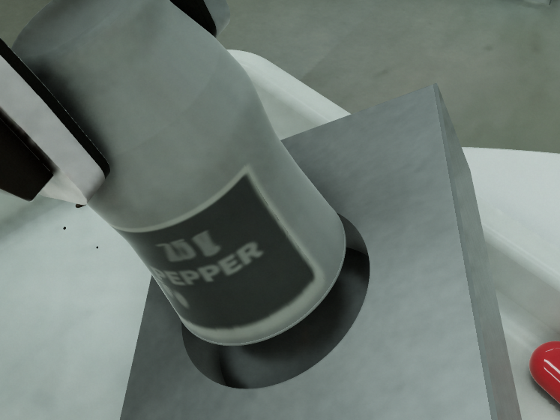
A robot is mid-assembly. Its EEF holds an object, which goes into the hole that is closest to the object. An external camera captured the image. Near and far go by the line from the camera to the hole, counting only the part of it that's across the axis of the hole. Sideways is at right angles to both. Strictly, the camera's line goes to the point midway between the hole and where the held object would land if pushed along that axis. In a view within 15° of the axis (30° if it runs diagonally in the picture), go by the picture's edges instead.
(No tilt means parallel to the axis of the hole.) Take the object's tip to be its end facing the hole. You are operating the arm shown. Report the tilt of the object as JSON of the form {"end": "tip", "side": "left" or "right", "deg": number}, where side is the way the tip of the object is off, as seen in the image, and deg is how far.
{"end": "tip", "side": "left", "deg": 4.1}

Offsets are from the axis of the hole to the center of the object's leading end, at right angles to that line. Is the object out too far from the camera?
Yes

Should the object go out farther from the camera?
No
